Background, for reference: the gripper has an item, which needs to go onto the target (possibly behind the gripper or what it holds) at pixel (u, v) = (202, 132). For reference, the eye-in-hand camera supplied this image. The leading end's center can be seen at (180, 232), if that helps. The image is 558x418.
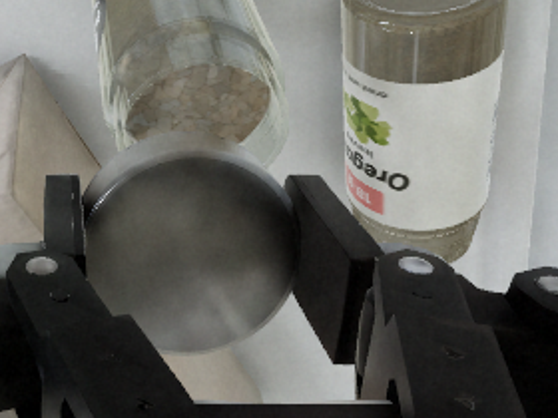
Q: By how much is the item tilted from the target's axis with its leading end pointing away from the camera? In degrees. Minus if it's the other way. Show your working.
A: If it were straight, the item would be seen about 43° from end-on
It's seen about 25° from end-on
Its back end leans 43 - 25 = 18° closer to the camera, so its leading end points farther from the camera
Answer: +18
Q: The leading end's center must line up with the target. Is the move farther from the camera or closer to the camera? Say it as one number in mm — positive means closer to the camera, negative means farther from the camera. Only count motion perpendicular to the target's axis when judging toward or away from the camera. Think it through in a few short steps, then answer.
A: Leading end at (180, 232), target at (202, 132)
Gap along the axis ≈ 21.4 mm
Pushed straight on, it lands at (167, 169)
Its miss has a component of 28.6 px farther from the camera
Scale that way ≈ 3.47 px/mm
Offset = 28.6 / 3.47 = 8.2 mm
Answer: +8.2
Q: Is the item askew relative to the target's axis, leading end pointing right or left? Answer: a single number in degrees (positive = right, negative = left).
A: -6
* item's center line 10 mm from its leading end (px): (188, 252)
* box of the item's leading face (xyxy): [74, 130, 285, 327]
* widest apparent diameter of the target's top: 175 px
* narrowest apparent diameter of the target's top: 137 px
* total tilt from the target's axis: 20 degrees
